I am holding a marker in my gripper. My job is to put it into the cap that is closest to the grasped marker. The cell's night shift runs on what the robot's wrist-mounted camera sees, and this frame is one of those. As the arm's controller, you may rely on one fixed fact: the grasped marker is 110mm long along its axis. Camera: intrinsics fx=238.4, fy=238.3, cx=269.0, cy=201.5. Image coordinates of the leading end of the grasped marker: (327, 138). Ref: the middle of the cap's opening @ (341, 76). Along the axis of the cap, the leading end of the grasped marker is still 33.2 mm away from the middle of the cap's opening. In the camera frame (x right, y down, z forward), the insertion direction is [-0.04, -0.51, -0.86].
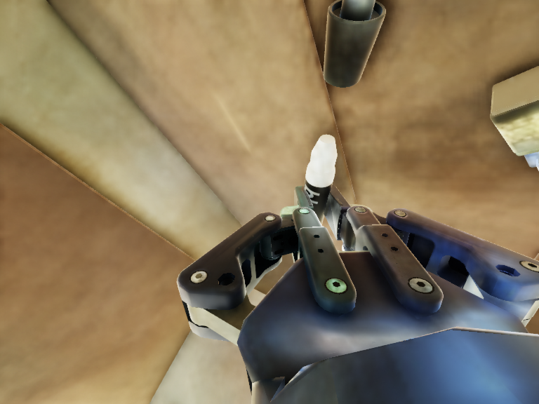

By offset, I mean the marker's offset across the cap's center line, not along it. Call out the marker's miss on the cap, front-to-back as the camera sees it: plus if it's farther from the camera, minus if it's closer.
-2.9 mm
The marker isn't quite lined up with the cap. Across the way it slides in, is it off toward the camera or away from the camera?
toward
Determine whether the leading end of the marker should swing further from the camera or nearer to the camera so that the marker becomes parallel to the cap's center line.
Nearer
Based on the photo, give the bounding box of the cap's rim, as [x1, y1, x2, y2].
[324, 66, 359, 86]
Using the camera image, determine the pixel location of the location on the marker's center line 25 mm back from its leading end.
(320, 173)
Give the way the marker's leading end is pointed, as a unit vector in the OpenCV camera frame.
[-0.01, -0.64, -0.77]
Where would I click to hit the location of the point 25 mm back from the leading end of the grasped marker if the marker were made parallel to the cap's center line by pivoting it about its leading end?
(320, 168)
